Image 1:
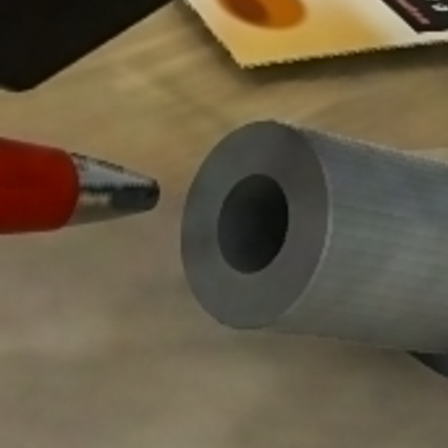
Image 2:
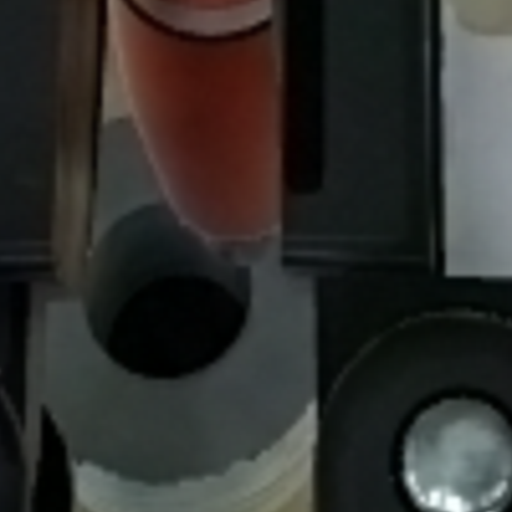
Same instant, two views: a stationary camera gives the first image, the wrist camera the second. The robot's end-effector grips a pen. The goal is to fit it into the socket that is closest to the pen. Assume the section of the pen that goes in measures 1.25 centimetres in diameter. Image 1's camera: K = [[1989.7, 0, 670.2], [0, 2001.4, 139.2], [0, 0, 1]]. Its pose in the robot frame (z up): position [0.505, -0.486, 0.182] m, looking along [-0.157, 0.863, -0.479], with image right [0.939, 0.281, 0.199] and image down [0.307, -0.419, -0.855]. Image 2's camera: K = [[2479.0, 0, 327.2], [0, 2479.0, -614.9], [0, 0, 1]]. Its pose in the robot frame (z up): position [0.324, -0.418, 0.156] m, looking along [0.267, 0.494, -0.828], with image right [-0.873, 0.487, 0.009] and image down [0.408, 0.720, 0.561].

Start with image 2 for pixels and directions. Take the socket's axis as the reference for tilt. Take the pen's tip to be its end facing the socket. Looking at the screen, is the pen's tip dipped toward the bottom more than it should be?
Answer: Yes

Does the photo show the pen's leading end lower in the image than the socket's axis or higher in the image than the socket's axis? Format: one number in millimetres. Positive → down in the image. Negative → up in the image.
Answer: -1.1

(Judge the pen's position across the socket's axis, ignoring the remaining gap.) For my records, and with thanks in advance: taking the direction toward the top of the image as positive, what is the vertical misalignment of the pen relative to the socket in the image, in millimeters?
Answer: +1.1 mm

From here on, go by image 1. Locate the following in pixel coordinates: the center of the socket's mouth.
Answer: [252, 223]

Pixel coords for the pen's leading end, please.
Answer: [152, 193]

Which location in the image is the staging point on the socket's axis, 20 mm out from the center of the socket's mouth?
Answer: [135, 202]

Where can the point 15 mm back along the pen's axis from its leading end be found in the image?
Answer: [54, 189]

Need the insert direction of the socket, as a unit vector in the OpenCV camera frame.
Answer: [0.56, 0.17, 0.81]

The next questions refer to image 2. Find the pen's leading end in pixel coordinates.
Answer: [243, 239]

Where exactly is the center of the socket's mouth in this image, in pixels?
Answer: [167, 288]

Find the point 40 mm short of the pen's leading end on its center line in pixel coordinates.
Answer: [222, 22]

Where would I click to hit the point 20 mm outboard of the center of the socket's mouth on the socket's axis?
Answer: [155, 232]

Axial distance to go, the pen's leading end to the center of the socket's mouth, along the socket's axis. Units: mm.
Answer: 12.5 mm

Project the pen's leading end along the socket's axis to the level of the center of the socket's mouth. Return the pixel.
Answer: [246, 274]

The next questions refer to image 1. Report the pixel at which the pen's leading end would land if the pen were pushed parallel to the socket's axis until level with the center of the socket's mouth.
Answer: [223, 207]

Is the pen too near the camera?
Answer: No

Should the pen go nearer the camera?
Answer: Yes
